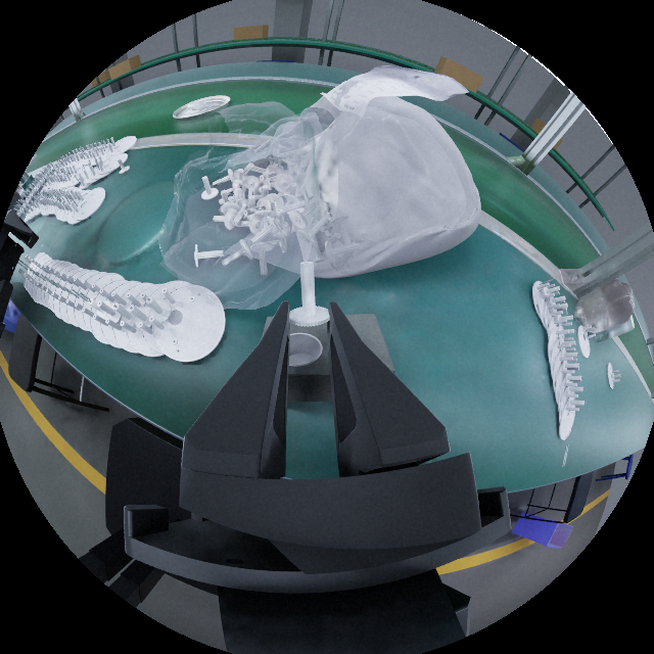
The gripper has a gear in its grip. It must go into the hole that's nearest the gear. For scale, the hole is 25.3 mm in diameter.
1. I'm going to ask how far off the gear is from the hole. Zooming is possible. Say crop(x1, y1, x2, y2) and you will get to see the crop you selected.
crop(230, 230, 440, 440)
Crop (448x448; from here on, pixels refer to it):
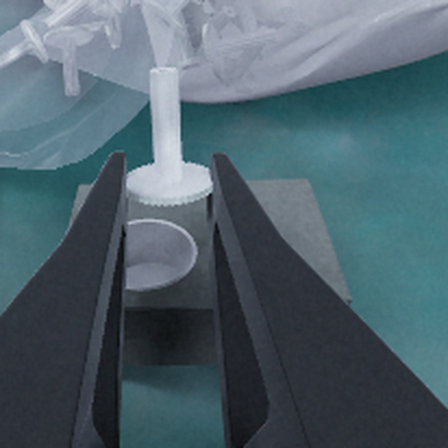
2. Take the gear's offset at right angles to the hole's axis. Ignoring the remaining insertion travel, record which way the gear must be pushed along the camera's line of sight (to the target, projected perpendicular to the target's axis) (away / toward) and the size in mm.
Away, 6 mm
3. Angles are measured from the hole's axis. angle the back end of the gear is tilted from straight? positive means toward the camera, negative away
-11.3°
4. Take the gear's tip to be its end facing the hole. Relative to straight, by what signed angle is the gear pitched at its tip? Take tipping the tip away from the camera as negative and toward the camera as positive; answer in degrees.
+11.3°
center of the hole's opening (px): [145, 252]
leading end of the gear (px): [169, 190]
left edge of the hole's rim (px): [97, 255]
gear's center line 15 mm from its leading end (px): [166, 126]
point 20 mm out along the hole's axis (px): [139, 190]
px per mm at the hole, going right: 3.8
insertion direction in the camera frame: [-0.01, 0.79, 0.61]
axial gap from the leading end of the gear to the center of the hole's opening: 24 mm
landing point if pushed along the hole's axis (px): [172, 266]
